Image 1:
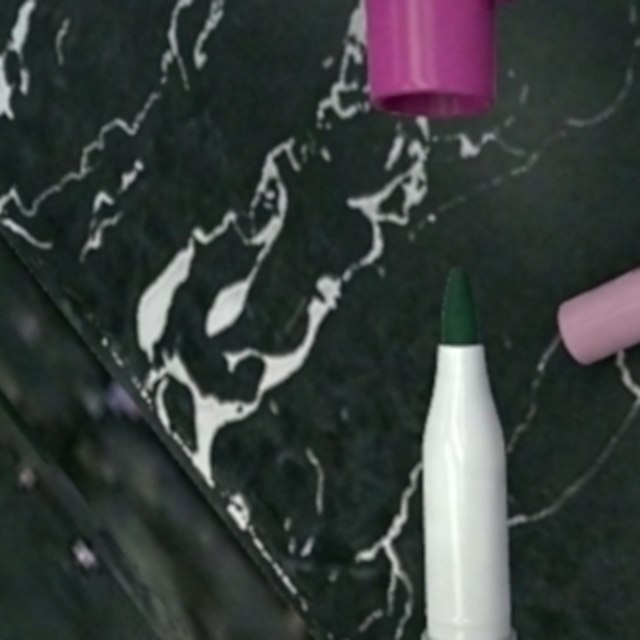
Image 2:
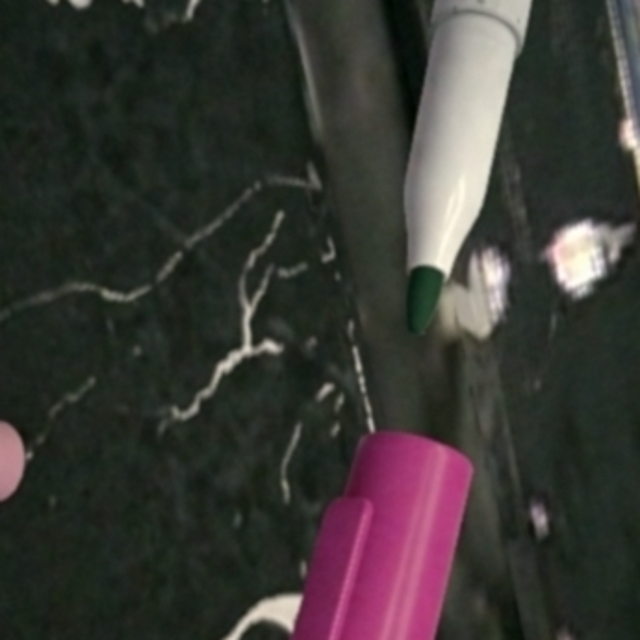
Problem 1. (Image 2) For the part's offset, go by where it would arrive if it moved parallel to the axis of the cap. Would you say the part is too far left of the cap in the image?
Yes

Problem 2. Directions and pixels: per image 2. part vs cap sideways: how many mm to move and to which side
3 mm, right

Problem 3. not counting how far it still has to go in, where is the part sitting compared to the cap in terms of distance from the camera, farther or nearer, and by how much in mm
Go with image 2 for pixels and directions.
farther, 3 mm

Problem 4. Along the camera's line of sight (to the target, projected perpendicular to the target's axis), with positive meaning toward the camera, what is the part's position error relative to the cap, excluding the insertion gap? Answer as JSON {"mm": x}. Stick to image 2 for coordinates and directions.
{"mm": -3}

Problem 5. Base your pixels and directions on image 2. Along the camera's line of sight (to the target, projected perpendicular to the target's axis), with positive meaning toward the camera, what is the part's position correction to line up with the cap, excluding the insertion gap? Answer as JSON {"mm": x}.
{"mm": 3}

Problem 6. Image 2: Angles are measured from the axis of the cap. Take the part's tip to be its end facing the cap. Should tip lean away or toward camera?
away

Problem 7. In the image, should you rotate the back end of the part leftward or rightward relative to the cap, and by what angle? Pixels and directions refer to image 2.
Rightward, 3°

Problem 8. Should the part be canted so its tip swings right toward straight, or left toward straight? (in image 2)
Left

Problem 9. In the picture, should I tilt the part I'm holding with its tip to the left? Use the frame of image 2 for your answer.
Yes
